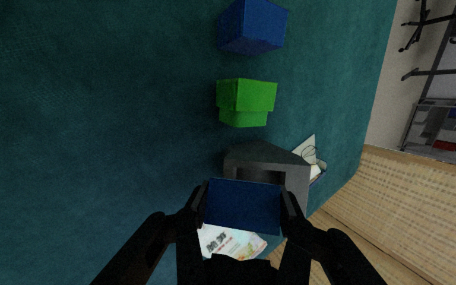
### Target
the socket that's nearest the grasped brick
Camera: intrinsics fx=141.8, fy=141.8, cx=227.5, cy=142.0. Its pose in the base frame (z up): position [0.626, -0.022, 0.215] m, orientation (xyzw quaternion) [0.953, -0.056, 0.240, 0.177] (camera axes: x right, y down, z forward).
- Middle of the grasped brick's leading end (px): [241, 195]
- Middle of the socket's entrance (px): [257, 184]
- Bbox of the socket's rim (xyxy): [231, 166, 285, 203]
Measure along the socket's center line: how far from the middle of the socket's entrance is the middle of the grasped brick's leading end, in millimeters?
Unclear from this far: about 8 to 29 mm. A closer look would help.
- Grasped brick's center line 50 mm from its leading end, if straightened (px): [235, 222]
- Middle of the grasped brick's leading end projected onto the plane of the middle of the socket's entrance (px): [243, 190]
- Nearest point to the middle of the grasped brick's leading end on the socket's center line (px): [257, 189]
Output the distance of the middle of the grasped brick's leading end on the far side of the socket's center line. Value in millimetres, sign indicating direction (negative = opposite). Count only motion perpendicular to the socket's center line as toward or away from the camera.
12.1
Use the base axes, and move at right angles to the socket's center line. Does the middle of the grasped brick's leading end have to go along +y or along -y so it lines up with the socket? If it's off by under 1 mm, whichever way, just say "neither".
+y
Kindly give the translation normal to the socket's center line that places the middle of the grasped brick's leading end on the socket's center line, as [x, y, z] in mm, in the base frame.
[15.9, 10.5, 10.6]
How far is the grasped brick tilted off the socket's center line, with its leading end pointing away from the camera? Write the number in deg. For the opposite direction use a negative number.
23
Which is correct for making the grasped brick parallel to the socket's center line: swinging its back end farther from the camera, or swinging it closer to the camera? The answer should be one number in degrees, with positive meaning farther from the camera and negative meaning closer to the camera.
23
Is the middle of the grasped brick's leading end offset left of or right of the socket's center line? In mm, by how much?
Left, 18.1 mm
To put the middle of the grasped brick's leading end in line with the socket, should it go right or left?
Right
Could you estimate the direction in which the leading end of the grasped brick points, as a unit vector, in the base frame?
[0.47, -0.58, -0.67]
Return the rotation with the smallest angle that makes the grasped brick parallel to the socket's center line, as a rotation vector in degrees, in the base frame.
[16, -5, 16]
